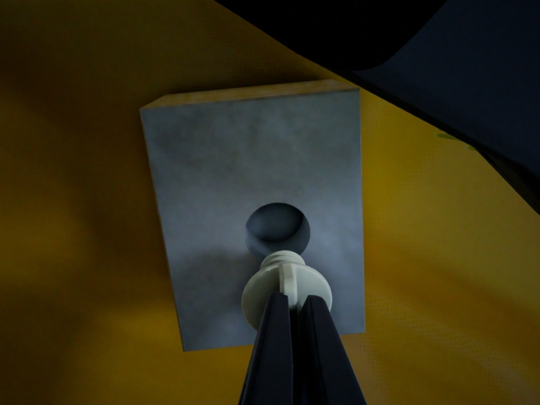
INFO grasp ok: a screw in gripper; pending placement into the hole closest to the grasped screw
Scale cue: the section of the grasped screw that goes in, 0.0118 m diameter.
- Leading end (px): x=283, y=267
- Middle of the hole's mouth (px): x=277, y=234
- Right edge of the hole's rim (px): x=310, y=228
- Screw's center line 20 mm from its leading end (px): x=289, y=316
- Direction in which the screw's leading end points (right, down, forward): [-0.05, -0.39, 0.92]
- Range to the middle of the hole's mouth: 11.4 cm
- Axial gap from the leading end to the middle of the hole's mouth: 4 mm
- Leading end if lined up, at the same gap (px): x=278, y=239
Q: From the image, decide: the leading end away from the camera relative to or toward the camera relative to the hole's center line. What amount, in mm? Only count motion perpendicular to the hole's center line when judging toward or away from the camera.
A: Away, 8 mm
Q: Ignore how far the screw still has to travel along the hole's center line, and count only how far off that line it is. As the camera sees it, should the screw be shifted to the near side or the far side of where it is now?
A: the near side
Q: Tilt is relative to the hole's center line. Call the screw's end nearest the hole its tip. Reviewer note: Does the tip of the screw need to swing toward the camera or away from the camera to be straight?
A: The tip needs to swing 4° away from the camera.
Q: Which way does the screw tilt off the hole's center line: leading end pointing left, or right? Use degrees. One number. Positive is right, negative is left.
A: 1
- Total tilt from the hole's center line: 4°
